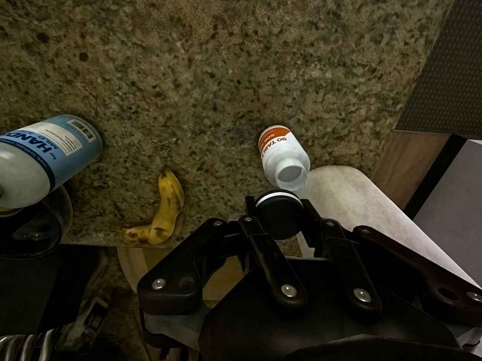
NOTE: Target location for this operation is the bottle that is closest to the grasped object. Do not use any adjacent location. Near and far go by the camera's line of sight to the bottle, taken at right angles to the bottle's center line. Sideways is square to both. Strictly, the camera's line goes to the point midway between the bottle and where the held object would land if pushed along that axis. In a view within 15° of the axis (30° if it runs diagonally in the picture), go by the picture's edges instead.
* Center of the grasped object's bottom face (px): (277, 209)
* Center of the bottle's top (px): (291, 178)
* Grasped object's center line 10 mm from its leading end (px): (279, 217)
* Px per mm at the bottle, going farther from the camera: 0.8
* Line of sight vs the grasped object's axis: 37 degrees
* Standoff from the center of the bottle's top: 47.9 mm
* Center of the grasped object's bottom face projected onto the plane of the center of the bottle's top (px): (269, 179)
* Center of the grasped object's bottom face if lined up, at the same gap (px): (305, 209)
